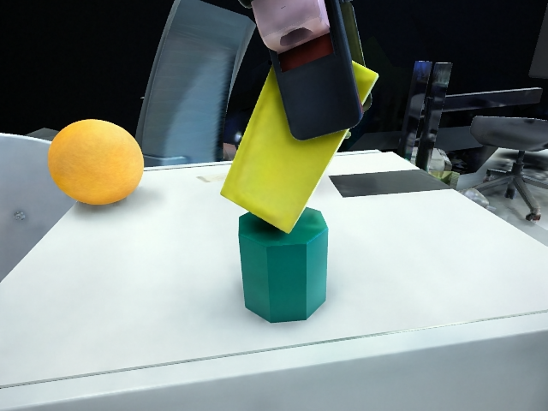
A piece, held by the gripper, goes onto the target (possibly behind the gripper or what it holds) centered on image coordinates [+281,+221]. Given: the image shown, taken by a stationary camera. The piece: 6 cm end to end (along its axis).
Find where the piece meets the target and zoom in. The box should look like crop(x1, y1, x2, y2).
crop(120, 60, 340, 280)
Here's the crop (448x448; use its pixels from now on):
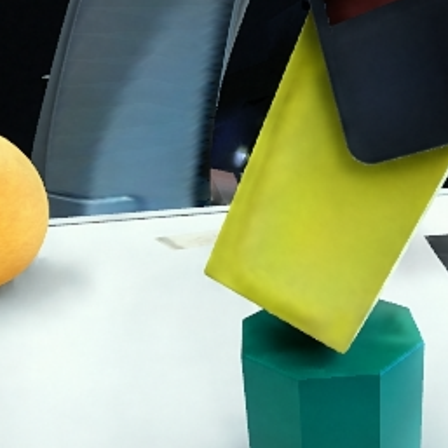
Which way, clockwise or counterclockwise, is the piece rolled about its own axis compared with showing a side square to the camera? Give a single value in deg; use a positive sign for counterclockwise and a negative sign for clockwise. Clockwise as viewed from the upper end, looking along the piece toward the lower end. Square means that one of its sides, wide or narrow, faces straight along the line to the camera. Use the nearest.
-8
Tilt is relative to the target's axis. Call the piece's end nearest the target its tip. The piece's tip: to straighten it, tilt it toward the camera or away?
Toward, by 4°.
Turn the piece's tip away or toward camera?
toward
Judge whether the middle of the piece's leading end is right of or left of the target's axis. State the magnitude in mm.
left, 6.3 mm
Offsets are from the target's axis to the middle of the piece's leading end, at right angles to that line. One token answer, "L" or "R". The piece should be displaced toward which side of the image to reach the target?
R
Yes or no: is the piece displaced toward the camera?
Yes
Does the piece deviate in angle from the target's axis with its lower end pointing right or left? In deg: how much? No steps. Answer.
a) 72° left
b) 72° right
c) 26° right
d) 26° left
d
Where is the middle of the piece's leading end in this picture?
(297, 288)
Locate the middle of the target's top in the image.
(329, 328)
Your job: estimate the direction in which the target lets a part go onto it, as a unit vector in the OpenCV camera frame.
[0.04, 0.90, 0.43]
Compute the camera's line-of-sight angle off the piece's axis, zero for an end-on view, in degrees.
64°
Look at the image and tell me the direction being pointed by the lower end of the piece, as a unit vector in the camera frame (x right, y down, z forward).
[-0.40, 0.80, 0.44]
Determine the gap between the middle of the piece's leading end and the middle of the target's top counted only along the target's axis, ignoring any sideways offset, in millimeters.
11.2 mm
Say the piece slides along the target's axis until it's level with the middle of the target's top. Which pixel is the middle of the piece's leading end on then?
(300, 337)
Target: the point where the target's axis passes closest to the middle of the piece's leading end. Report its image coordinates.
(328, 279)
